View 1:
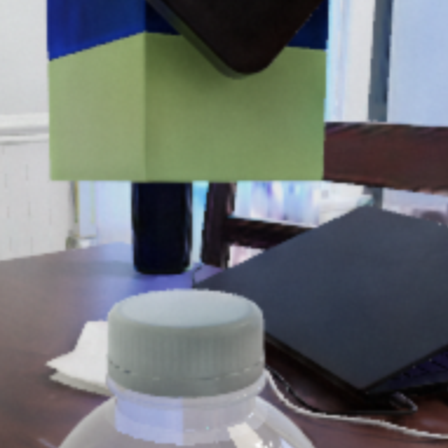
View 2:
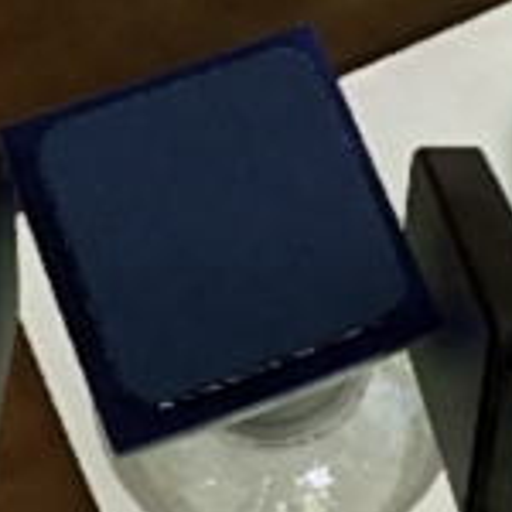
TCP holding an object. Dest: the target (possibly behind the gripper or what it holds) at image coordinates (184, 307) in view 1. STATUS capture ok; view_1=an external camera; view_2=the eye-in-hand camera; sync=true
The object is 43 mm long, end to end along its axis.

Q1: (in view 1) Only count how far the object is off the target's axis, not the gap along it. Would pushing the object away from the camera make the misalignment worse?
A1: No
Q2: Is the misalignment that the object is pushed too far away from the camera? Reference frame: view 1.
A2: No
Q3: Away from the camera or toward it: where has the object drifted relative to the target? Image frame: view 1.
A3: Toward it
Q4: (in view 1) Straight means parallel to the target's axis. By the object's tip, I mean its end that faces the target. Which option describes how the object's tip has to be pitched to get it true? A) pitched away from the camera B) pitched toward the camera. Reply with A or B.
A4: A
